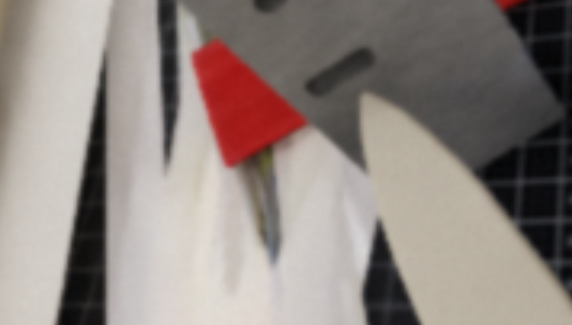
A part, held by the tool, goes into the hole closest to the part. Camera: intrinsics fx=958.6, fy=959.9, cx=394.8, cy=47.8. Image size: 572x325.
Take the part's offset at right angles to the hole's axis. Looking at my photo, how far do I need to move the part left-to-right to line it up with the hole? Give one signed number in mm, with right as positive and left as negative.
-2.9 mm

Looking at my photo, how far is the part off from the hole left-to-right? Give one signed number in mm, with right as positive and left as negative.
+2.9 mm

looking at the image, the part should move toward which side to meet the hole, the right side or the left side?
the left side

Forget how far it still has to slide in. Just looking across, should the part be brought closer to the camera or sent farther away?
closer

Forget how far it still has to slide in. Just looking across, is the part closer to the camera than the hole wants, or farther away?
farther away

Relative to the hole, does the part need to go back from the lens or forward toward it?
Forward toward the lens, 4.4 mm.

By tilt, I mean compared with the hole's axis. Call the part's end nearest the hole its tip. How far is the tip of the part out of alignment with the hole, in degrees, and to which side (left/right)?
4 degrees, left

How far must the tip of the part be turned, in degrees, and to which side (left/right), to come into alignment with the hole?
4 degrees, right
